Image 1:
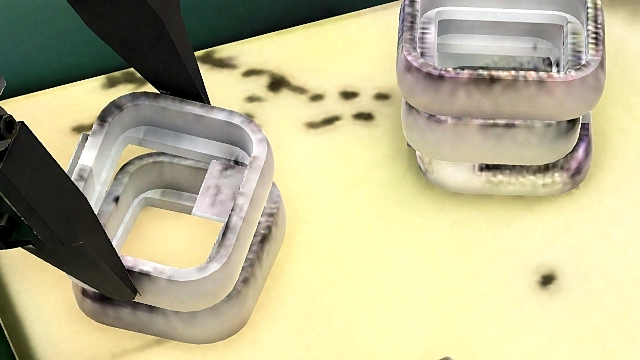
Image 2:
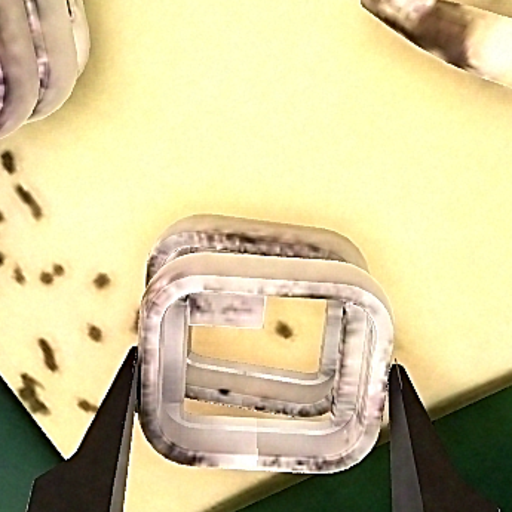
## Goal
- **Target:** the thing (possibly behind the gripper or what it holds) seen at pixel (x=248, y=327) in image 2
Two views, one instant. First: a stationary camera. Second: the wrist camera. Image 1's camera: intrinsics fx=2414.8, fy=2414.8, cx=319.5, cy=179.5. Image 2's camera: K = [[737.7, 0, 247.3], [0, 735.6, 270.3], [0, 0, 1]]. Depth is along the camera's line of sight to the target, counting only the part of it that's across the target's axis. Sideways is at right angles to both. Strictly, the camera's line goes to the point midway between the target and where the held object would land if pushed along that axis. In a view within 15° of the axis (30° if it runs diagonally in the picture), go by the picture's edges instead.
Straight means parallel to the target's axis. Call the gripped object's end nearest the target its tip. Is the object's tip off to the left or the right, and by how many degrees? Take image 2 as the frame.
The left, 11°
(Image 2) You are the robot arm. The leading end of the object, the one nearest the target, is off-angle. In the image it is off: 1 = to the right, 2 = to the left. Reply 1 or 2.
2
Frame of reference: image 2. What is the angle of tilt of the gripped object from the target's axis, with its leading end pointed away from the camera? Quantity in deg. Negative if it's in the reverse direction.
+7
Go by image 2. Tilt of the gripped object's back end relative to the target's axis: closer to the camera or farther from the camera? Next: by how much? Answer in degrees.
closer, 7°
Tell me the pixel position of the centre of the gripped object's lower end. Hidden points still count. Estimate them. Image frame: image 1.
(166, 211)
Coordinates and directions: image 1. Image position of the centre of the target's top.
(179, 226)
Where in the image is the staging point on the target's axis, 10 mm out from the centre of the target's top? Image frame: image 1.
(177, 195)
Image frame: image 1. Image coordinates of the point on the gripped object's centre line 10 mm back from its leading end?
(163, 187)
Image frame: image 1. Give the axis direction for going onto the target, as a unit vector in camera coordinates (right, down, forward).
[0.00, 0.73, 0.69]
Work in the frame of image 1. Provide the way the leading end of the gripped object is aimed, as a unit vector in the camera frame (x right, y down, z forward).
[0.01, 0.56, 0.83]
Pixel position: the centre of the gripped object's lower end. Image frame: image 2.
(262, 353)
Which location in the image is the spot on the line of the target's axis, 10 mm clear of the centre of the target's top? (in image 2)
(239, 347)
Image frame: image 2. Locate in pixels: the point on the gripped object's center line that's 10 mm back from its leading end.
(264, 375)
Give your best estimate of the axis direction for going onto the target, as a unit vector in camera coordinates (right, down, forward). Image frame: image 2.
[0.20, -0.34, 0.92]
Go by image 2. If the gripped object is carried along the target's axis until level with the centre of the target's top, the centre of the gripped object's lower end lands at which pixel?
(269, 335)
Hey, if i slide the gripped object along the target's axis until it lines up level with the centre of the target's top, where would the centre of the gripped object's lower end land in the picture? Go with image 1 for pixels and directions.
(167, 239)
